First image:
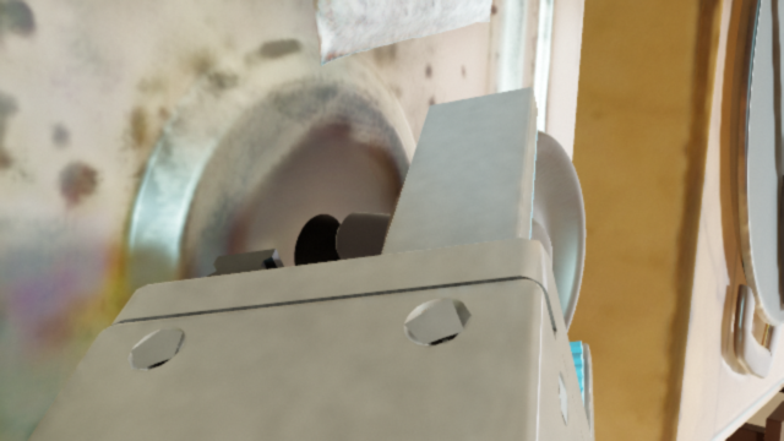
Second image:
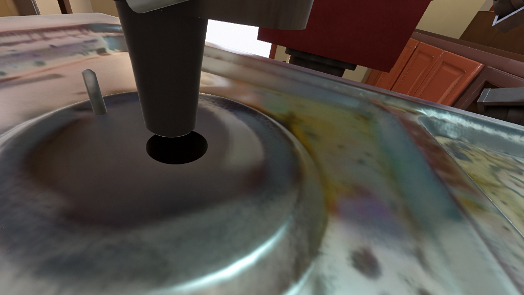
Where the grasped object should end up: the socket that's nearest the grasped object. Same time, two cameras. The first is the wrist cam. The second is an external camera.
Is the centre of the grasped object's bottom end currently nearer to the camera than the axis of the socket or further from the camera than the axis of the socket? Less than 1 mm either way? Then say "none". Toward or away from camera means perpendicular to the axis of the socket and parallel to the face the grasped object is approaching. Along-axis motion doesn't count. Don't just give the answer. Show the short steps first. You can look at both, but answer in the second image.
The second image: leading end at (171, 125), socket at (178, 144)
The first image: leading end at (352, 238), socket at (320, 251)
Let g be the gap along the axis, d the offset away from the second image's camera, and s the offset to the right in the second image
s ≈ -1.8 mm
In the second image it looks 6.3 mm out along the axis: 0.79 g + 0.62 d + 0.01 s = 6.3
In the first image it looks -4.9 mm across the axis (down is positive): 0.73 d + 0.68 s = -4.9
Solving: g = 11.9 mm, d = -5.0 mm
So: Nearer
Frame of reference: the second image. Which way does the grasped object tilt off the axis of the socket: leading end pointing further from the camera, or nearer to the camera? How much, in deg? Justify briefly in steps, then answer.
If it were straight, the grasped object would be seen about 57° from end-on
It's seen about 57° from end-on
Its rear end leans 57 - 57 = 0°
So: 0°
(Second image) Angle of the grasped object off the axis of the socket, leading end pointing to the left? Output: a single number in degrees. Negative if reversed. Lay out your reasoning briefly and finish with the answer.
Leading end at (171, 125)
30 mm back along its center line: (166, 15)
If it were straight, that would be at (164, 15)
The difference has a component of 2.2 px to the right
At about 4.83 px/mm, that's 2.2 / 4.83 = 0.5 mm
Its rear end leans asin(0.5 / 30) = 1° that way, so its leading end points to the left
So: 1
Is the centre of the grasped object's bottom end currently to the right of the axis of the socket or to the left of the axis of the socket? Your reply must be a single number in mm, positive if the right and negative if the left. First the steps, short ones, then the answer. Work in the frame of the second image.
Leading end at (171, 125), socket at (178, 144)
Gap along the axis ≈ 12.0 mm
Pushed straight in, it lands at (173, 154)
Its miss has a component of 5.3 px to the left
Scale that way ≈ 2.99 px/mm
Offset = 5.3 / 2.99 = 1.8 mm
So: -1.8
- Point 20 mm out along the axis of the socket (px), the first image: (377, 261)
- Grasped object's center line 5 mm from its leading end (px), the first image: (366, 241)
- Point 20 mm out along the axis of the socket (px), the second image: (175, 94)
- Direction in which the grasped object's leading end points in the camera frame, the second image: [-0.21, 0.78, 0.58]
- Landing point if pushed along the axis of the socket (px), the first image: (319, 233)
